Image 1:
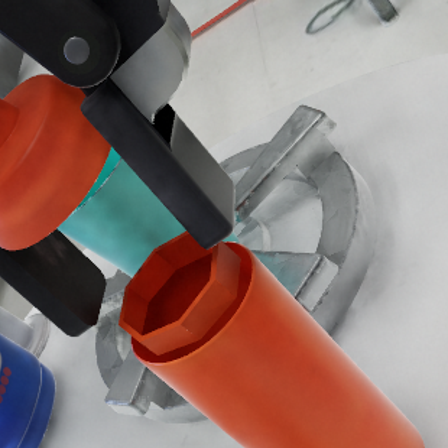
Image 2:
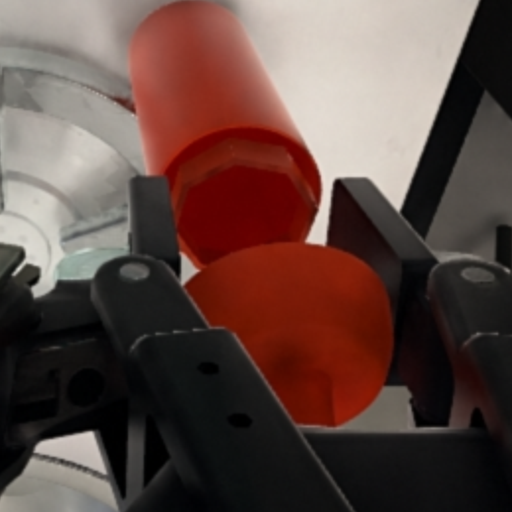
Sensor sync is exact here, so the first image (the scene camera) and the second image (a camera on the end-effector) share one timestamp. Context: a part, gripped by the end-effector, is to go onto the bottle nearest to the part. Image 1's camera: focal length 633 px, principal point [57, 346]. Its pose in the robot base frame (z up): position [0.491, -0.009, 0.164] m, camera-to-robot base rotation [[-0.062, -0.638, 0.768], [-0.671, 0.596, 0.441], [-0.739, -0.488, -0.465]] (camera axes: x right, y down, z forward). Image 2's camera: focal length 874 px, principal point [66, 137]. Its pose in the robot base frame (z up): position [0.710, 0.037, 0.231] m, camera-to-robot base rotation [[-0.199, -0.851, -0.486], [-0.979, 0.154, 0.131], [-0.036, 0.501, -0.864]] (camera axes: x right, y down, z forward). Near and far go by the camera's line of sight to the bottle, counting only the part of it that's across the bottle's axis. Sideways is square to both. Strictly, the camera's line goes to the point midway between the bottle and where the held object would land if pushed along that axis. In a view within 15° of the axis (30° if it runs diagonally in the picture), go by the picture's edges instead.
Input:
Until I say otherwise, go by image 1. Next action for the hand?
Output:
Tilt the part's rear end 2° toward the top of the picture and 7° to the far side, pivoting on its leading end. Shift the part 0.25 cm toward the bottom of the picture and 0.46 cm to the near side. Then guide it straight on.
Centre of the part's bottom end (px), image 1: [51, 174]
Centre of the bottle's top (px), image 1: [166, 283]
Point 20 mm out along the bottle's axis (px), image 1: [102, 231]
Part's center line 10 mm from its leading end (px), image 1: [13, 145]
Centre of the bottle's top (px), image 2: [242, 220]
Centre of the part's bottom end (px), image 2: [274, 320]
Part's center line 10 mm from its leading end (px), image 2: [286, 371]
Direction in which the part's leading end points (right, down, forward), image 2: [0.01, -0.61, 0.79]
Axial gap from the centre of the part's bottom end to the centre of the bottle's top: 3.46 cm
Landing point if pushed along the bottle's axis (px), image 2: [244, 198]
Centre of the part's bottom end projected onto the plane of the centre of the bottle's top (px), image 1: [164, 268]

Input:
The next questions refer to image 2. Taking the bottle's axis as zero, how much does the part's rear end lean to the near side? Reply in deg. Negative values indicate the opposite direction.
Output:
-8

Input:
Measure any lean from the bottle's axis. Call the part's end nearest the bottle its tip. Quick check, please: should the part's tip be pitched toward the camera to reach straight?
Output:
No
